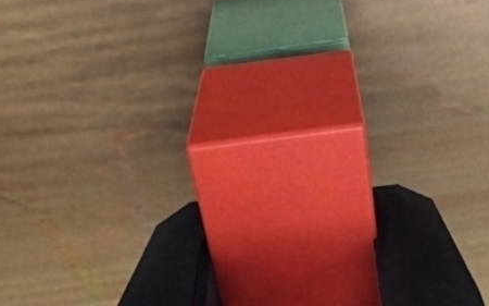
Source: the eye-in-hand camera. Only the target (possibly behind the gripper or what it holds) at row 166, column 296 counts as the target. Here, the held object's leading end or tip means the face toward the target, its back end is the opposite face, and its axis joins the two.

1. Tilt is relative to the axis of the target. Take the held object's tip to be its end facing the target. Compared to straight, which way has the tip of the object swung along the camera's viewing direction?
Away from the camera

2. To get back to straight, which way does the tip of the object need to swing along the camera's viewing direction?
Toward the camera

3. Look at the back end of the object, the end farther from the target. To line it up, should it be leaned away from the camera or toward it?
Away
